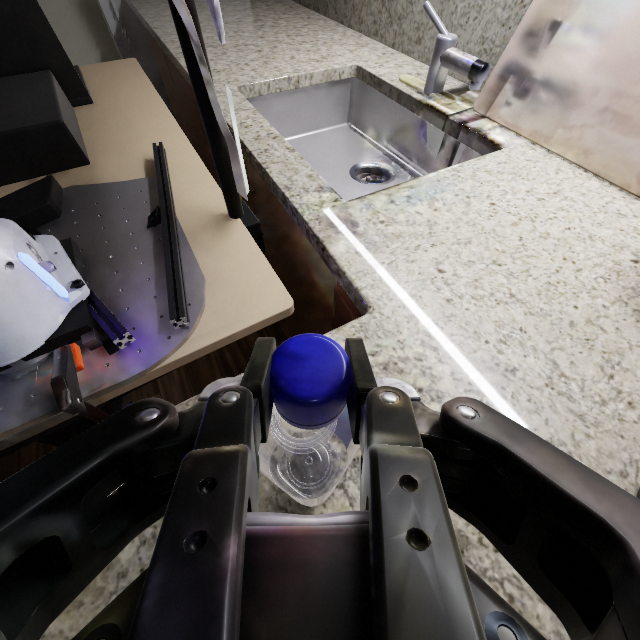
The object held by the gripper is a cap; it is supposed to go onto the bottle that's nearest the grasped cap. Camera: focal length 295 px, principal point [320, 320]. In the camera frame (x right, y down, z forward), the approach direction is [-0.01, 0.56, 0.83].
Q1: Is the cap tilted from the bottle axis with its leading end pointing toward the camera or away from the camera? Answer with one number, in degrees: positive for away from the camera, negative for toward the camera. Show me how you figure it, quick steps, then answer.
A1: If it were straight, the cap would be seen about 20° from end-on
It's seen about 26° from end-on
Its top leans 26 - 20 = 6° away from the camera, so its leading end points toward the camera
So: -6
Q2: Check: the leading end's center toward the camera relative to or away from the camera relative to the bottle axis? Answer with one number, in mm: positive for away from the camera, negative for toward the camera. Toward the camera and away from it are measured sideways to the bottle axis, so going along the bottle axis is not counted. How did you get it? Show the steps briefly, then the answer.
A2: Leading end at [310, 392], bottle at [300, 398]
Gap along the axis ≈ 8.1 mm
Pushed straight on, it lands at [311, 399]
Its miss has a component of 1.7 px toward the camera
Scale that way ≈ 2.23 px/mm
Offset = 1.7 / 2.23 = 0.8 mm
So: -0.8
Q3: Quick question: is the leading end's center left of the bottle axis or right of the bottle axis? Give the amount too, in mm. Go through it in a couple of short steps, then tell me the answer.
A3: Leading end at [310, 392], bottle at [300, 398]
Gap along the axis ≈ 8.1 mm
Pushed straight on, it lands at [311, 399]
Its miss has a component of 10.9 px right
Scale that way ≈ 2.29 px/mm
Offset = 10.9 / 2.29 = 4.8 mm
So: Right, 4.8 mm
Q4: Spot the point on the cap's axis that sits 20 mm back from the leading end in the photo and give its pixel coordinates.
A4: [309, 367]
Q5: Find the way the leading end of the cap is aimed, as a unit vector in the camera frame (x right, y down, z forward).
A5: [0.00, 0.64, 0.77]
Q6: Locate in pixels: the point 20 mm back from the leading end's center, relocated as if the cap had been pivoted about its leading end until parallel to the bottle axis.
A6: [309, 373]
